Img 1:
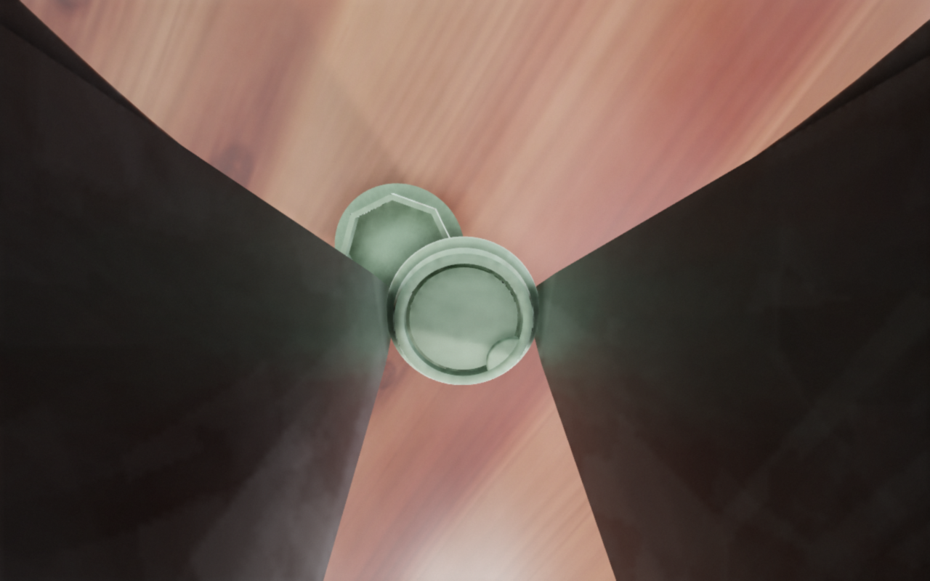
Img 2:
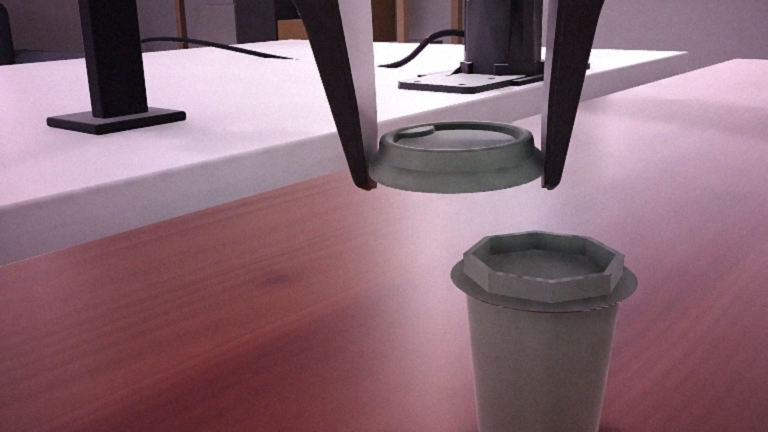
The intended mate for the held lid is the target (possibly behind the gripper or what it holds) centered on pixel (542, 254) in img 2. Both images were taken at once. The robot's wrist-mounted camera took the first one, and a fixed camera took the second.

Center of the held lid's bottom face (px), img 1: (463, 312)
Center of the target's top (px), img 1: (397, 253)
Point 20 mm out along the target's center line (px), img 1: (382, 271)
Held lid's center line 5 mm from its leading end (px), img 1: (463, 319)
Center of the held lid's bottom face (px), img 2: (456, 169)
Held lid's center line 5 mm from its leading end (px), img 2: (455, 145)
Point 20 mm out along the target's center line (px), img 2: (546, 152)
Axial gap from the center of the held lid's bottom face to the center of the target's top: 0.014 m
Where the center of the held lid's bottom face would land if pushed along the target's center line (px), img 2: (456, 234)
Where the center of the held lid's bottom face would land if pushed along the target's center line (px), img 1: (462, 295)
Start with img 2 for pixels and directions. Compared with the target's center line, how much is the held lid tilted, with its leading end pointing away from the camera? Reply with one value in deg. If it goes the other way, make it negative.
+1
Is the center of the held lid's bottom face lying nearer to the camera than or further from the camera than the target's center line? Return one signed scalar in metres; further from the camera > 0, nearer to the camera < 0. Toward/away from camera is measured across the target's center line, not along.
+0.011
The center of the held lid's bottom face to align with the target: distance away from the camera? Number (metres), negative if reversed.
-0.011
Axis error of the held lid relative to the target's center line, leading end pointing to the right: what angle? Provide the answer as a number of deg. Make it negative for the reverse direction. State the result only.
+1
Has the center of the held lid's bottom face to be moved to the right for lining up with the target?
Yes
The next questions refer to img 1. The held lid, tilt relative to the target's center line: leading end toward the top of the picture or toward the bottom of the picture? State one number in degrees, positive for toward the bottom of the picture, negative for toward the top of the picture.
+1
